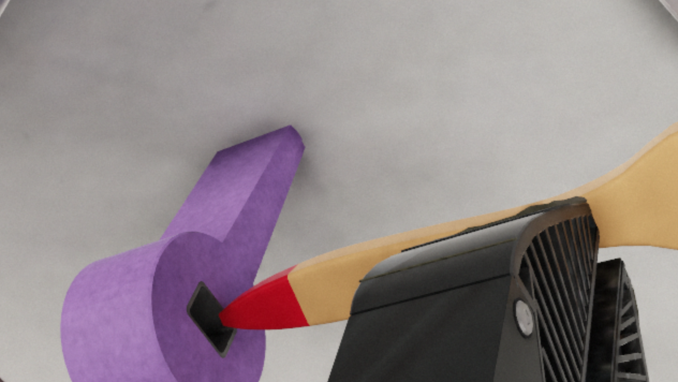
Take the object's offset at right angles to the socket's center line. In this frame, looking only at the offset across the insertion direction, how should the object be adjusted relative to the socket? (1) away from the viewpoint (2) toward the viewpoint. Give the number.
2

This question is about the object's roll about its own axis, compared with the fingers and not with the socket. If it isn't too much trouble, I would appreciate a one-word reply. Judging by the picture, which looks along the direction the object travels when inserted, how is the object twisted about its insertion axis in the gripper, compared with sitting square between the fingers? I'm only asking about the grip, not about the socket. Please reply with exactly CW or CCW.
CW

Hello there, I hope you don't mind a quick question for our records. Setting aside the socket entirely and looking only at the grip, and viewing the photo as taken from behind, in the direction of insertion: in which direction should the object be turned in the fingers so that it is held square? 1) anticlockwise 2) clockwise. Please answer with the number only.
1

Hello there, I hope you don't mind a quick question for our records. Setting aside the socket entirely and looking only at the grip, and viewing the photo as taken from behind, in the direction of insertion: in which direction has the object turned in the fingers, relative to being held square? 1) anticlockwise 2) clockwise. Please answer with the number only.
2

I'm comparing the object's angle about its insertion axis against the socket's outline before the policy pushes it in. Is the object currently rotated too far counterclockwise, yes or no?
No.

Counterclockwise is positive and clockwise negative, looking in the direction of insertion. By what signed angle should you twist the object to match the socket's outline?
+17°
